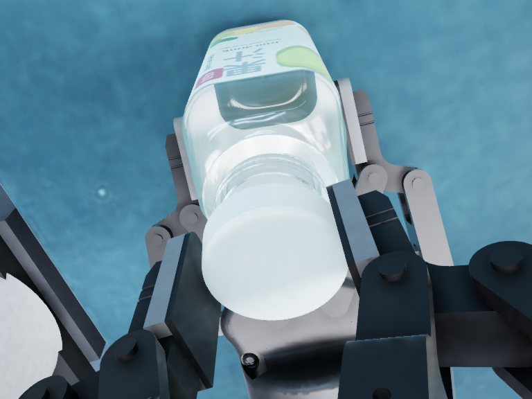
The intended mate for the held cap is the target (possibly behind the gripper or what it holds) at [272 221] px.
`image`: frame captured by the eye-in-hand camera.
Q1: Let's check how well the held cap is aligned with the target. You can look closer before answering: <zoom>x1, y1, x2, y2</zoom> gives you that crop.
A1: <zoom>150, 130, 370, 350</zoom>
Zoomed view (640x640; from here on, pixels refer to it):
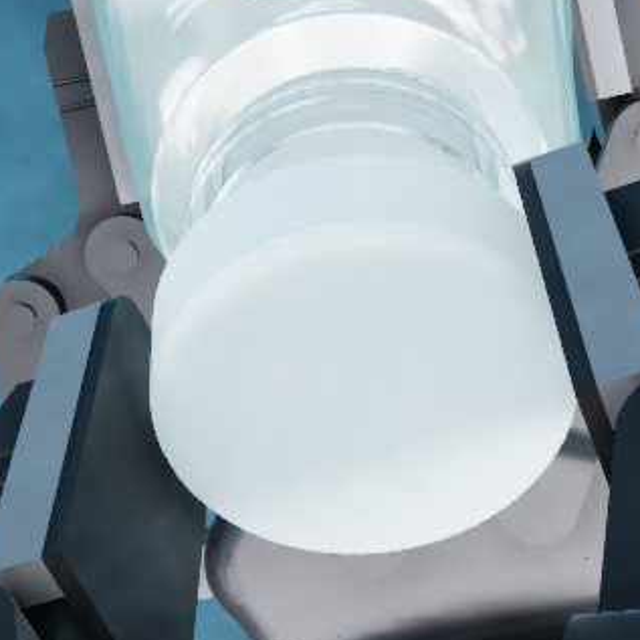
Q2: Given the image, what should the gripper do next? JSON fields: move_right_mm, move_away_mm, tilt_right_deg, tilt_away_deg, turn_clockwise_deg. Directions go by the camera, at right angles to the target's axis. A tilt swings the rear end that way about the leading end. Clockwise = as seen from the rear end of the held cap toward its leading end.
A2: {"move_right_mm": 0.1, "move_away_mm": -0.2, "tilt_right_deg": -2, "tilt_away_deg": -6, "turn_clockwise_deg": 0}
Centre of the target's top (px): (356, 264)
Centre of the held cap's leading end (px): (358, 326)
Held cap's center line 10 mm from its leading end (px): (365, 395)
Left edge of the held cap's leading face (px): (154, 340)
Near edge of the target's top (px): (348, 119)
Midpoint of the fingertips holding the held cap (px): (352, 342)
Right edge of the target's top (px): (515, 256)
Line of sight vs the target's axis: 30 deg
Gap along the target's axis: 11 mm
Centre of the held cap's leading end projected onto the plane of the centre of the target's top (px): (355, 266)
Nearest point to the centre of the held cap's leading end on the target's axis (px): (359, 324)
